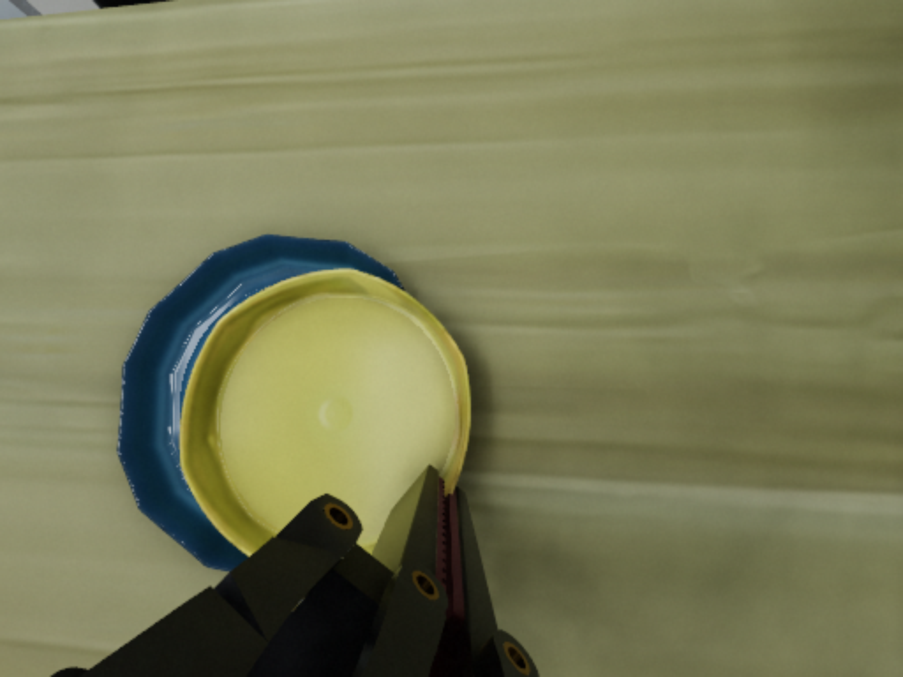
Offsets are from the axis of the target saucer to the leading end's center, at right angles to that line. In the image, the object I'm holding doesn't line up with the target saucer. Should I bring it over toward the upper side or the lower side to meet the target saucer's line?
upper
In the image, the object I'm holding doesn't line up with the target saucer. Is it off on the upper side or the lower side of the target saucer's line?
lower
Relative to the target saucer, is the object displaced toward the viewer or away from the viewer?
Toward the viewer
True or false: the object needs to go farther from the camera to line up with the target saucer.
True
